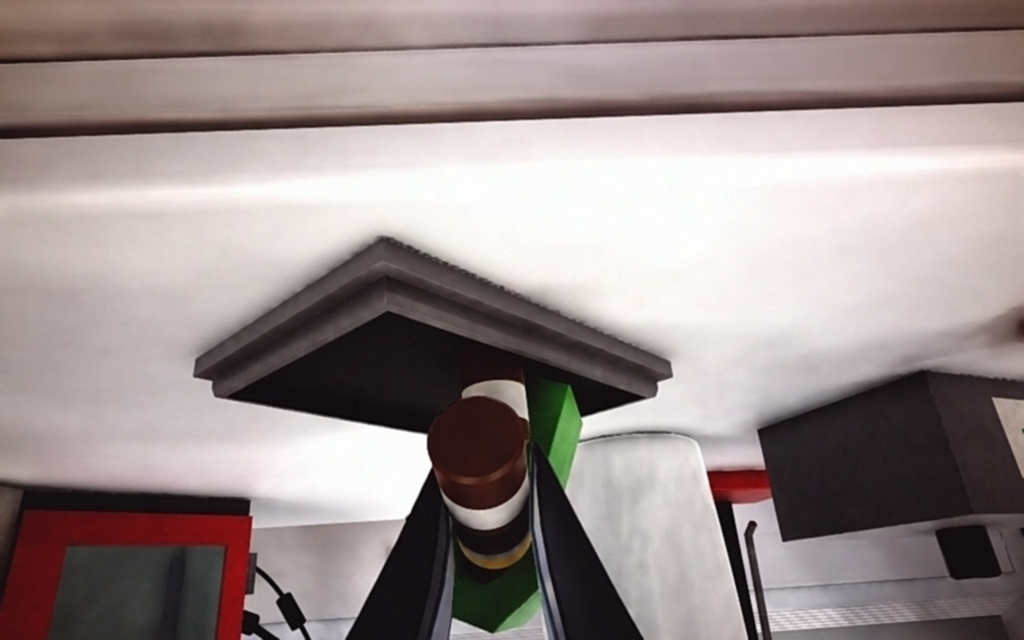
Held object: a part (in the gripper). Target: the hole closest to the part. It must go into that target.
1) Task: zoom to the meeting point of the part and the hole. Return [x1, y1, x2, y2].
[370, 360, 650, 640]
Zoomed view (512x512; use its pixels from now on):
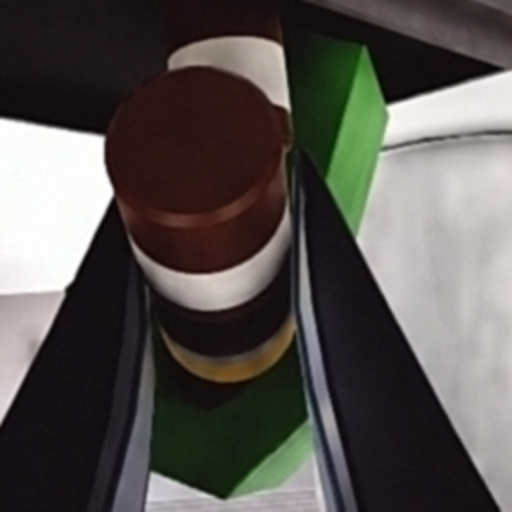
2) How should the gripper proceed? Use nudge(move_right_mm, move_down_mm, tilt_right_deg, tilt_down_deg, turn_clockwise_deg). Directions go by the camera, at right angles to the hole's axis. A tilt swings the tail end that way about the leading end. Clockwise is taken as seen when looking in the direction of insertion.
nudge(-9.4, 0.7, -7, 15, 0)
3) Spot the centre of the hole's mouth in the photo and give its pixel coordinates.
(196, 335)
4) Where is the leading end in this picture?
(229, 313)
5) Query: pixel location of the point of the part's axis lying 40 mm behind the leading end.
(195, 151)
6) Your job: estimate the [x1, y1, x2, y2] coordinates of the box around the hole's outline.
[130, 264, 263, 409]
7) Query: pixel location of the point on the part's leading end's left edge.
(161, 311)
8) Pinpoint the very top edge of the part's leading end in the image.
(231, 247)
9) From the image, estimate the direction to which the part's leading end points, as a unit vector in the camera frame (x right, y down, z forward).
[0.06, 0.62, 0.78]
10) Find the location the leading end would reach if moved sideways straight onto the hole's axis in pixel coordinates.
(150, 320)
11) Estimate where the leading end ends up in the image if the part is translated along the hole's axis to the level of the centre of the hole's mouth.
(264, 328)
